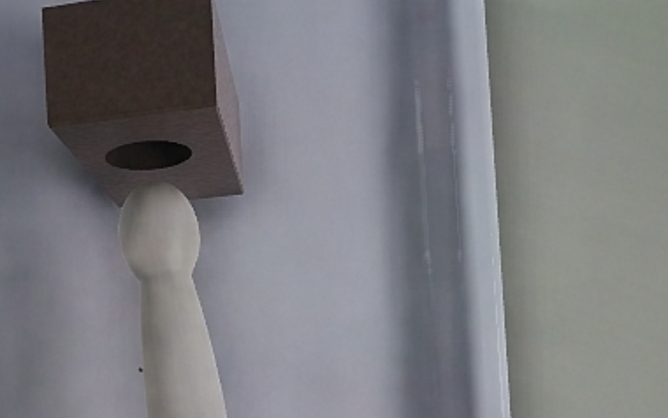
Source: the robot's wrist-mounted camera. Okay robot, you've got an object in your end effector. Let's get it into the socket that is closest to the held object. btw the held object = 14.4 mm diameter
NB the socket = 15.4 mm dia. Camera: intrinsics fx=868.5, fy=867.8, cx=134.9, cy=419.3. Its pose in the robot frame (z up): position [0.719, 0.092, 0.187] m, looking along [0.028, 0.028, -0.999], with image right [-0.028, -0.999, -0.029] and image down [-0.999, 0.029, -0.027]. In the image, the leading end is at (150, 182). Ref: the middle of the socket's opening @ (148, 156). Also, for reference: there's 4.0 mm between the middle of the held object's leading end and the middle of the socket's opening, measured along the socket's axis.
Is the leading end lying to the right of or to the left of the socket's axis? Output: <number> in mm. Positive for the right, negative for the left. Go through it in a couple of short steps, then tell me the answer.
Leading end at (150, 182), socket at (148, 156)
Gap along the axis ≈ 4.0 mm
Pushed straight in, it lands at (149, 160)
Its miss has a component of 0.9 px to the right
Scale that way ≈ 5.63 px/mm
Offset = 0.9 / 5.63 = 0.2 mm
Final answer: 0.2
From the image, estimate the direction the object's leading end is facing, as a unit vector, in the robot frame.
[0.99, 0.12, -0.02]
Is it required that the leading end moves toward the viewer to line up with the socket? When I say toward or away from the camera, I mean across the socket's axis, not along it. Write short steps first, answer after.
Leading end at (150, 182), socket at (148, 156)
Gap along the axis ≈ 4.0 mm
Pushed straight in, it lands at (149, 160)
Its miss has a component of 4.3 px away from the viewer
Scale that way ≈ 1.85 px/mm
Offset = 4.3 / 1.85 = 2.3 mm
Final answer: Yes
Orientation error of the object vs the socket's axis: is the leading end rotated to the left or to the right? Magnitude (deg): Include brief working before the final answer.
Leading end at (150, 182)
30 mm back along its center line: (176, 347)
If it were straight, that would be at (159, 349)
The difference has a component of 16.7 px to the right
At about 5.64 px/mm, that's 16.7 / 5.64 = 3.0 mm
Its tail end leans asin(3.0 / 30) = 6° that way, so its leading end points to the left
Final answer: Left, 6°
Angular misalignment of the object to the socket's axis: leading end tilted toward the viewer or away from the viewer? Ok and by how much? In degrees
Away, 1°
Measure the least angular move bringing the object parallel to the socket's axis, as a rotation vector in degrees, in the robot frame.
[0, -1, -6]
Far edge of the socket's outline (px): (149, 169)
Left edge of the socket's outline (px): (104, 158)
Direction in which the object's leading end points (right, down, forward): [-0.15, -0.99, 0.05]
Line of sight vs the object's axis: 72°
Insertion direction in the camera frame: [-0.05, -1.00, 0.03]
